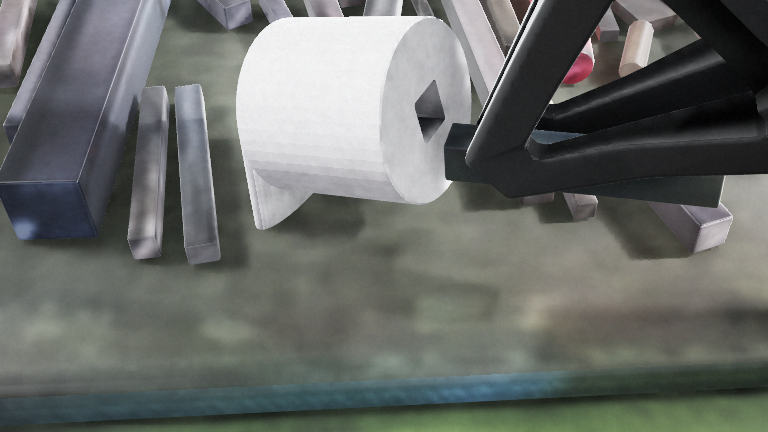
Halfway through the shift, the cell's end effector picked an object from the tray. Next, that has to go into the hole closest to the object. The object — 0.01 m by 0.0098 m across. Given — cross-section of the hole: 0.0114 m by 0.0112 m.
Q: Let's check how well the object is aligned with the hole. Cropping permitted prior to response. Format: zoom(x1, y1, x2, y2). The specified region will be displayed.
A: zoom(300, 20, 550, 270)
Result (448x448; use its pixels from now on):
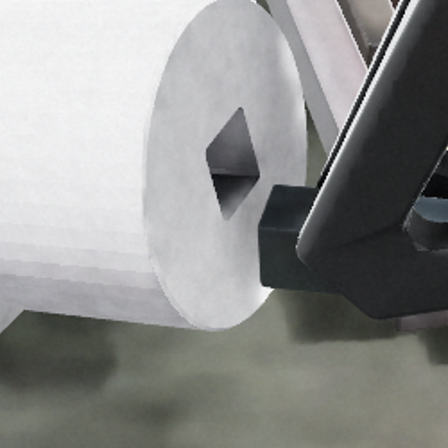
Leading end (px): [265, 235]
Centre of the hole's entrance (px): [233, 164]
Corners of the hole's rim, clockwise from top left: [241, 103], [261, 176], [224, 225], [203, 151]
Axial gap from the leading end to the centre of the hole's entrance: 5.7 mm
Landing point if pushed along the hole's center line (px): [226, 232]

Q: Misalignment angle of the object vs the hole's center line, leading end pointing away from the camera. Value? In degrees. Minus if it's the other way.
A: -16.2

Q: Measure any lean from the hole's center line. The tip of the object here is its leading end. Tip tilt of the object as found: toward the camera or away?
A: As found, the tip is tilted 16.2° toward the camera.

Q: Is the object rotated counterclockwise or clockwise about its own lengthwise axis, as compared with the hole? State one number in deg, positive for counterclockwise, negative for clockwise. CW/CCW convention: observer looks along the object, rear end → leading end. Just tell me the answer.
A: -0.8

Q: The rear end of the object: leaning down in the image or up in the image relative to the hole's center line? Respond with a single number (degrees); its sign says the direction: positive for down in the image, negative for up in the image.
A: 1.4
